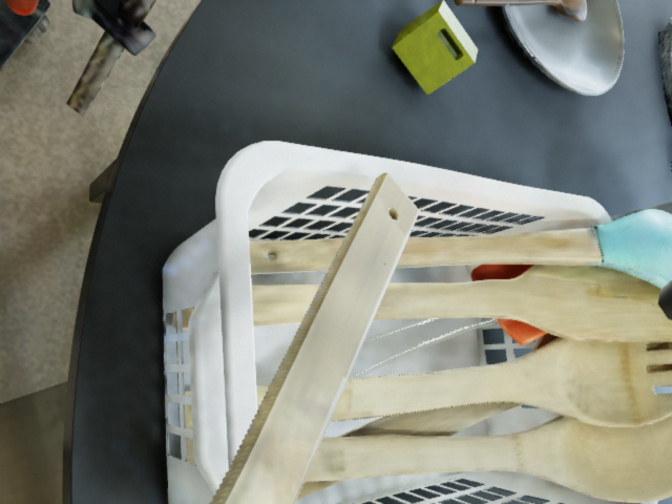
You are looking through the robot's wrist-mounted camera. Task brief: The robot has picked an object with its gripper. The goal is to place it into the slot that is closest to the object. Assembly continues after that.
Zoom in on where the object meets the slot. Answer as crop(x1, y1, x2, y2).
crop(230, 0, 630, 400)
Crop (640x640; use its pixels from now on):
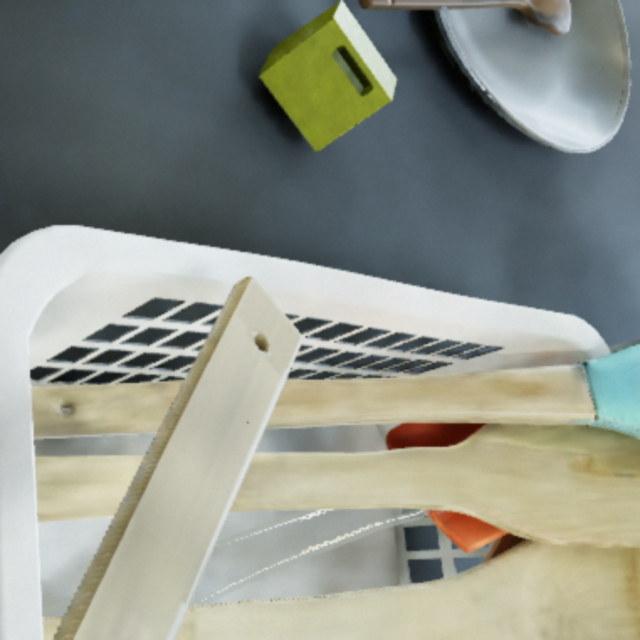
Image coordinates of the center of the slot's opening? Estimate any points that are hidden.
(352, 71)
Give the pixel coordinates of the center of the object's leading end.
(270, 309)
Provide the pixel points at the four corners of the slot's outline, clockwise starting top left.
(329, 53), (343, 43), (375, 88), (361, 98)
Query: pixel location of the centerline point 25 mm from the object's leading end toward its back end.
(245, 358)
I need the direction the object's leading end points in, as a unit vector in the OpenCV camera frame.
[0.33, -0.55, 0.77]
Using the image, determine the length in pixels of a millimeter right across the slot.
2.3
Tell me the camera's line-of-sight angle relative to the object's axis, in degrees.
32°
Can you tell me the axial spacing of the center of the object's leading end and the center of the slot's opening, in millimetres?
221 mm
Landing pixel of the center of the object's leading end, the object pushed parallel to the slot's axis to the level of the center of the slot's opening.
(354, 65)
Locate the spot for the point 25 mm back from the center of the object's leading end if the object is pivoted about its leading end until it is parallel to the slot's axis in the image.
(253, 359)
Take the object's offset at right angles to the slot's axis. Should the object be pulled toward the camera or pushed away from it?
pushed
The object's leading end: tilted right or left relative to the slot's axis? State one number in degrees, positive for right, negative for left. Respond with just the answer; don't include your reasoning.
5
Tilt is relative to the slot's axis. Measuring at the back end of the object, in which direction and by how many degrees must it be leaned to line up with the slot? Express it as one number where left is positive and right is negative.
-5°
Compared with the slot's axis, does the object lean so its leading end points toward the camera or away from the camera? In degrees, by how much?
toward, 1°
